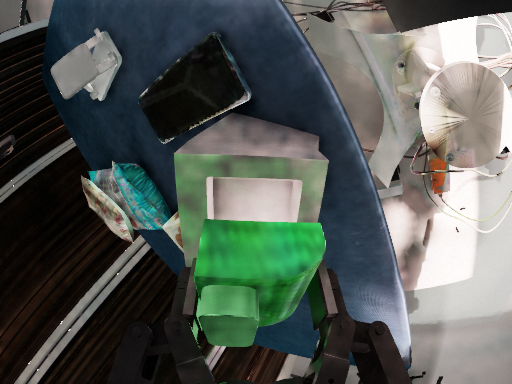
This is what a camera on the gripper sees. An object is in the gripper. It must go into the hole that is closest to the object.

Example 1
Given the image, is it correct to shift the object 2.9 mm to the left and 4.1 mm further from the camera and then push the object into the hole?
Not yet. That move goes the wrong way. Swing the object's rear end 15° nearer to the camera, pivoting on its leading end. Move the object 2.9 mm to the left and 4.1 mm nearer to the camera. Then slide it straight in.
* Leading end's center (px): [258, 257]
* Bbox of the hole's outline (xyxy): [206, 176, 303, 261]
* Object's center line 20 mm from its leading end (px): [259, 286]
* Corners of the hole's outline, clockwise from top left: [206, 176], [303, 180], [290, 261], [210, 259]
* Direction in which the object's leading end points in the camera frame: [-0.02, -0.63, 0.77]
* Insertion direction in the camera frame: [-0.03, -0.41, 0.91]
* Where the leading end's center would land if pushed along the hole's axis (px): [256, 228]
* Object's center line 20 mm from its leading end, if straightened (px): [259, 280]
